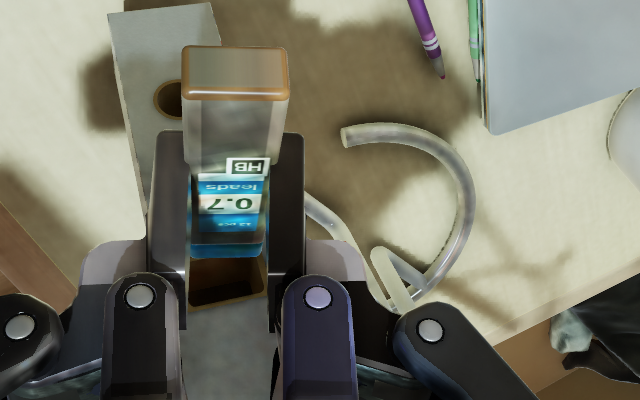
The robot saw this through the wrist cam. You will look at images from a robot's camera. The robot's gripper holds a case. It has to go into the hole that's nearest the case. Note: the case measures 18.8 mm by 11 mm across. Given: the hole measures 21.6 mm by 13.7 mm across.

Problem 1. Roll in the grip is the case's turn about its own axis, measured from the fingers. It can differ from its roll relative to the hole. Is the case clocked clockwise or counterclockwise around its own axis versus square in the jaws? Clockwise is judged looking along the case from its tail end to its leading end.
Counterclockwise

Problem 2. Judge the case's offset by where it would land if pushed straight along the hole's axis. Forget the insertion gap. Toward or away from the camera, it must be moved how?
Toward the camera

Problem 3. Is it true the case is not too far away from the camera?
No

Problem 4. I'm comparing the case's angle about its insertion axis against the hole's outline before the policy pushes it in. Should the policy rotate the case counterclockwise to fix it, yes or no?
Yes.

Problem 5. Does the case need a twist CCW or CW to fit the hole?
It needs an 11.2° twist CCW.

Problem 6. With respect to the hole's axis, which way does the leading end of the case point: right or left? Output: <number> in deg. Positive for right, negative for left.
0.3

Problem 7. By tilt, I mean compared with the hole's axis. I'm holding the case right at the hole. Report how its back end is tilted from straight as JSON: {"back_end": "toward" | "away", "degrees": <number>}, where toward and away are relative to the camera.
{"back_end": "toward", "degrees": 1.8}
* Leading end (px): (224, 240)
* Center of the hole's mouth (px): (222, 277)
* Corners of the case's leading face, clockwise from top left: (188, 222), (259, 221), (261, 258), (188, 260)
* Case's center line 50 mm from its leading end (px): (231, 139)
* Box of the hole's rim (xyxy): [180, 248, 265, 308]
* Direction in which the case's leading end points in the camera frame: [-0.14, 0.46, 0.88]

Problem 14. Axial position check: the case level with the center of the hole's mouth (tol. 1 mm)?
No
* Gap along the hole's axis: 20.8 mm
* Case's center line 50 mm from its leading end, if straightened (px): (233, 133)
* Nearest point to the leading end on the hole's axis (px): (225, 246)
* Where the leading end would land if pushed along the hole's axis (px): (222, 272)
